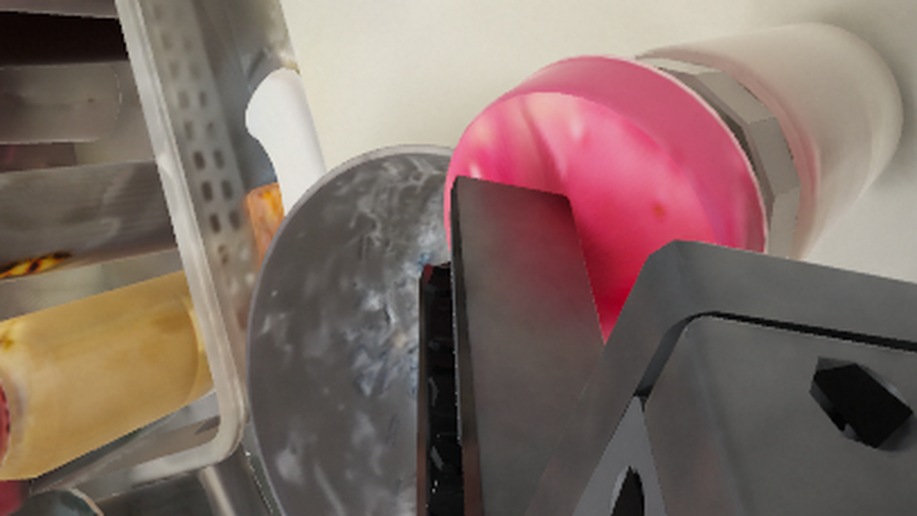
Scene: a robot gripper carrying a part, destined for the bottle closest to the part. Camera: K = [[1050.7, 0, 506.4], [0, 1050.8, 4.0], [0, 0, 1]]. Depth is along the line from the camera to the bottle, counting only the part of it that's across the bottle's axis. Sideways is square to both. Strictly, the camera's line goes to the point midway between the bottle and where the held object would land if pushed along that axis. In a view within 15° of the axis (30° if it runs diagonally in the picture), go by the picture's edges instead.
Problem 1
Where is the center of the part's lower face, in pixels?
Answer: x=617, y=207

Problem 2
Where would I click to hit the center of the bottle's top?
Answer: x=639, y=198

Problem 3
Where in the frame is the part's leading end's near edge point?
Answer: x=752, y=166

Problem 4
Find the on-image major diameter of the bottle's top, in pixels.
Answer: 278

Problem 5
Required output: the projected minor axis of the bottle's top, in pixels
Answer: 243

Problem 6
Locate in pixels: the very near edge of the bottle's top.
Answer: x=763, y=156

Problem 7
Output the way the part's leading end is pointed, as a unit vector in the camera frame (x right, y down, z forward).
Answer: [0.58, -0.20, 0.79]

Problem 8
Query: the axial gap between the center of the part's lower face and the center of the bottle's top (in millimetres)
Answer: 9.3

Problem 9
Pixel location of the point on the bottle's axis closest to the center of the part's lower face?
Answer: x=619, y=205

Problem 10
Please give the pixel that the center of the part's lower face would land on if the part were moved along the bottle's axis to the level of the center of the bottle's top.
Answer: x=637, y=200

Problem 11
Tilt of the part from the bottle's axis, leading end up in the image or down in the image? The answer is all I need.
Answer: up

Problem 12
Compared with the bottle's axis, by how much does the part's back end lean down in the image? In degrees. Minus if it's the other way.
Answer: +10

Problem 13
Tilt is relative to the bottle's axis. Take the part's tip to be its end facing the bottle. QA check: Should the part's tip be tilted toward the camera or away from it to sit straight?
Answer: The tip should be tilted 9° away from the camera.

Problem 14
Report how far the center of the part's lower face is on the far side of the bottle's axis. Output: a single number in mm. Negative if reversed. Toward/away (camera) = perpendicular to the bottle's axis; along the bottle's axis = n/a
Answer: +0.6
